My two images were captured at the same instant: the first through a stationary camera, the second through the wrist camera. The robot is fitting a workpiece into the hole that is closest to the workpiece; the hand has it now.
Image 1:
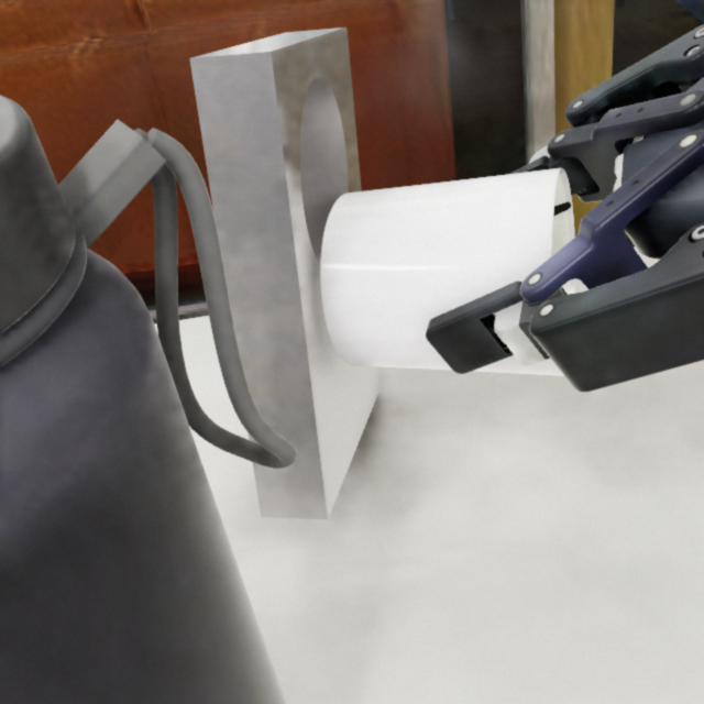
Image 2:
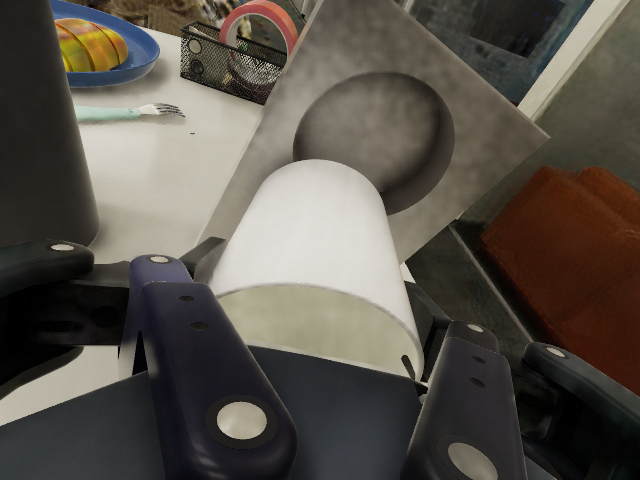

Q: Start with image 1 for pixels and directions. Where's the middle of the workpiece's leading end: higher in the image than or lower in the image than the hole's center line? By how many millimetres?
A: lower, 38.9 mm

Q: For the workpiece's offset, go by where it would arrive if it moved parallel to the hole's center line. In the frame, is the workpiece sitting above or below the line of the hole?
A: Below

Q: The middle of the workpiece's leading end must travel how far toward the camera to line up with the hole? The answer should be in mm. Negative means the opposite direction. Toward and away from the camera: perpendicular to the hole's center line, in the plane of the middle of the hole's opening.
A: 6.9

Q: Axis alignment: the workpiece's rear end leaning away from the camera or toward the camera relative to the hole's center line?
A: toward

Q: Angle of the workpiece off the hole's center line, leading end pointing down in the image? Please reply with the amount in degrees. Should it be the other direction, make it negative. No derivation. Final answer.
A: 1
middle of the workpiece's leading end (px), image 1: [351, 279]
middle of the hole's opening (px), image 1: [326, 175]
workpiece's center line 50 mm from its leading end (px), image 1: [481, 275]
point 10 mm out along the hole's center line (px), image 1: [353, 174]
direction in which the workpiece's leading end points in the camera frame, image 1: [-0.94, 0.00, 0.34]
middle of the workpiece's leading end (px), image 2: [318, 220]
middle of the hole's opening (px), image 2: [372, 157]
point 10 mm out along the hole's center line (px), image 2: [375, 168]
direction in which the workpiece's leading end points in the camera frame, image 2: [0.07, -0.60, 0.79]
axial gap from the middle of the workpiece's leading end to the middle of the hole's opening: 6.3 mm
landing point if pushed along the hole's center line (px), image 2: [318, 213]
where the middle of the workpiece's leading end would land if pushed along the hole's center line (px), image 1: [335, 280]
